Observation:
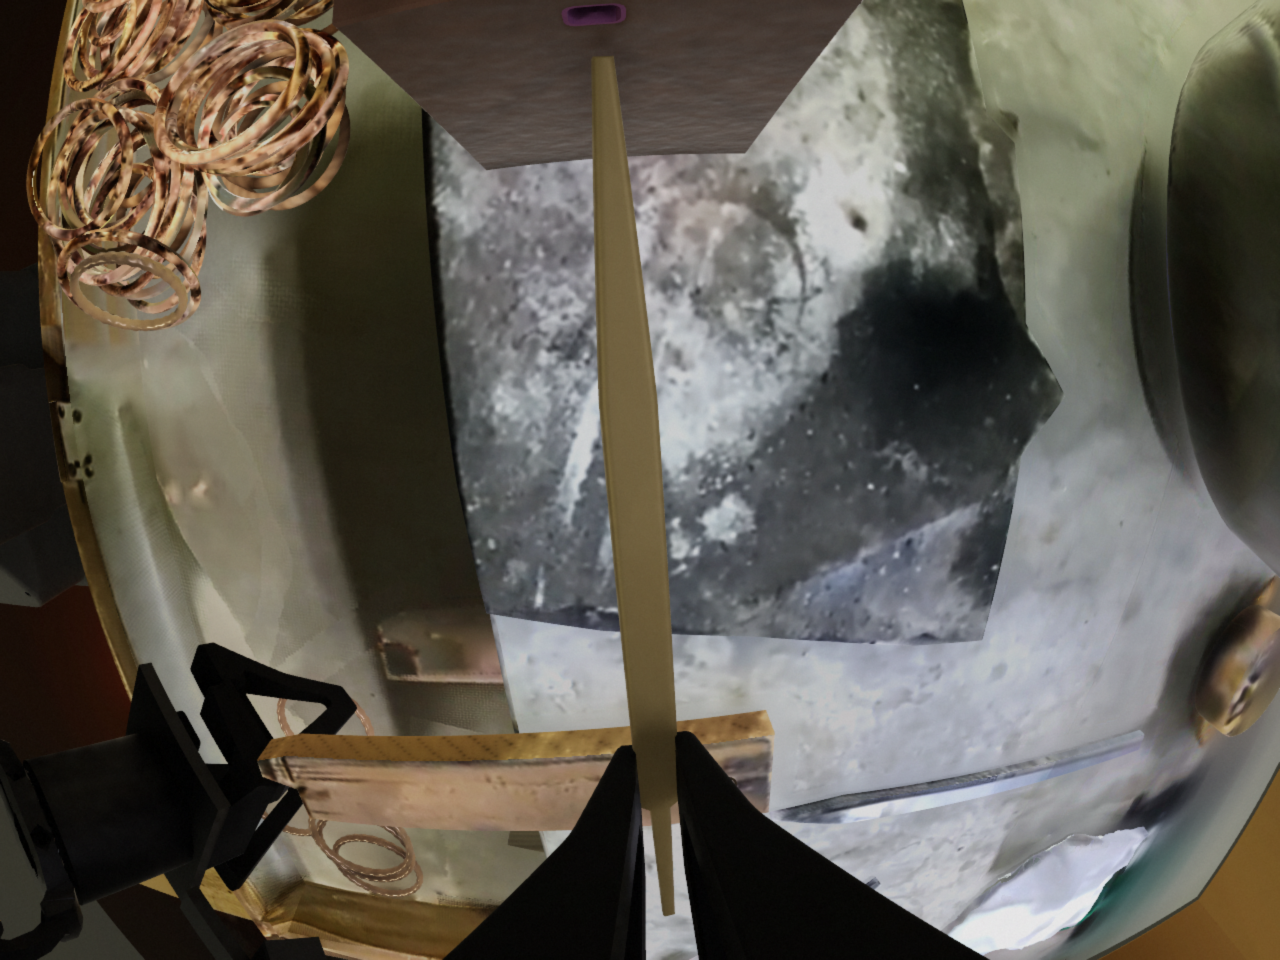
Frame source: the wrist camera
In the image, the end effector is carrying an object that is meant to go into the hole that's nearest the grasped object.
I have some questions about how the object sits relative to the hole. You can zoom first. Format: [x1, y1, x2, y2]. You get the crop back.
[410, 0, 740, 330]
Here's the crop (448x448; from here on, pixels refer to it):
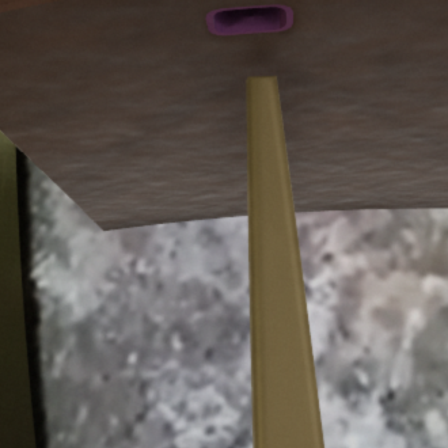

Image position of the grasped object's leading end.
(261, 78)

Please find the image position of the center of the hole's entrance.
(249, 20)

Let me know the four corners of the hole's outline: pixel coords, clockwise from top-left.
(211, 11), (286, 6), (286, 29), (215, 34)

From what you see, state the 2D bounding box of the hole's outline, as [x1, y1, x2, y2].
[211, 6, 286, 34]

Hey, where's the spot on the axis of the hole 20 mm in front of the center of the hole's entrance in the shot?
(263, 257)

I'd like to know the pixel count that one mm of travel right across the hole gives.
13.2

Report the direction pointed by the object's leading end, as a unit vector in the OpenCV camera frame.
[-0.07, -0.91, -0.40]

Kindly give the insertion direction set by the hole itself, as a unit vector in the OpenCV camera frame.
[-0.06, -0.96, -0.26]

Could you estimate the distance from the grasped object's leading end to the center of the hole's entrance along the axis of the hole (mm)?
1.8

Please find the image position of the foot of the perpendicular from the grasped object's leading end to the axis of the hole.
(251, 39)

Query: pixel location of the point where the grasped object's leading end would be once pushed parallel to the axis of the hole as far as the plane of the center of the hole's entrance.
(260, 60)

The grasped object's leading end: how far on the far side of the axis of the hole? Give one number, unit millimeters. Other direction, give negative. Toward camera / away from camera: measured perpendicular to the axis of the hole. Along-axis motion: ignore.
7.9

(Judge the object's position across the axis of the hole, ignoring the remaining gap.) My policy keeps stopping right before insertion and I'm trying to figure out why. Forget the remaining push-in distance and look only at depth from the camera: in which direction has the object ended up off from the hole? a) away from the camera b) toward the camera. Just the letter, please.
a

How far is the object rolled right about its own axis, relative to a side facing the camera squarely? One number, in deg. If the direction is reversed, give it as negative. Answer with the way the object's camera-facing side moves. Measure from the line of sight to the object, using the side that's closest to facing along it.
10

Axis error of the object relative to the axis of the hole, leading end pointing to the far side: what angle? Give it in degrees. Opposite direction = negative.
-8

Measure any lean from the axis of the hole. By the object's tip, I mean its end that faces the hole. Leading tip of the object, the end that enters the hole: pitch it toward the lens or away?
Away

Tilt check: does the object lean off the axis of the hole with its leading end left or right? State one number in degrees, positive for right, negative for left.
-1

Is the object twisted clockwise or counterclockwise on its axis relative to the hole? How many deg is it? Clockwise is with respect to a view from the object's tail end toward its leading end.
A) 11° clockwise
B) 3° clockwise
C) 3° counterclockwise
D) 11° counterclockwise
A
